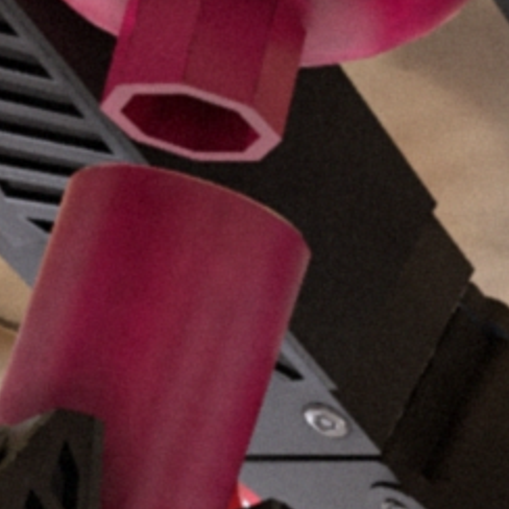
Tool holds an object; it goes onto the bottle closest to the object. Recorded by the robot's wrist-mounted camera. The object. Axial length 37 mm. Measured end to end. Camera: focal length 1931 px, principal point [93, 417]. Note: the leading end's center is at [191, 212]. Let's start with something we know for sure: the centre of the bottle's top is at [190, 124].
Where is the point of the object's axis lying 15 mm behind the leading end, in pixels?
[126, 409]
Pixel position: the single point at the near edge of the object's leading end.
[200, 176]
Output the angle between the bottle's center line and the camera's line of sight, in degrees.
68°
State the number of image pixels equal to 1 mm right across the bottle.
13.6
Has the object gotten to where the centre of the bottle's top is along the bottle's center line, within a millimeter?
No
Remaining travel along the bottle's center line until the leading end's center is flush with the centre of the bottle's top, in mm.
7.5 mm
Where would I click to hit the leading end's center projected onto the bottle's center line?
[166, 218]
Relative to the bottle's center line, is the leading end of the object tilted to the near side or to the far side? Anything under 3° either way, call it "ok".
Near side
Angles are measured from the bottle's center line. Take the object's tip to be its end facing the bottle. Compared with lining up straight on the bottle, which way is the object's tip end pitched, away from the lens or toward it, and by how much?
Toward the lens, 4°
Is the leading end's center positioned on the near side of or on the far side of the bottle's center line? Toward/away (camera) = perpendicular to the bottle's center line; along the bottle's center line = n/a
Near side
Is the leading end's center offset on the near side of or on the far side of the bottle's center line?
Near side
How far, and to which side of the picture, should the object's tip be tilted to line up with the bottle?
4° to the left
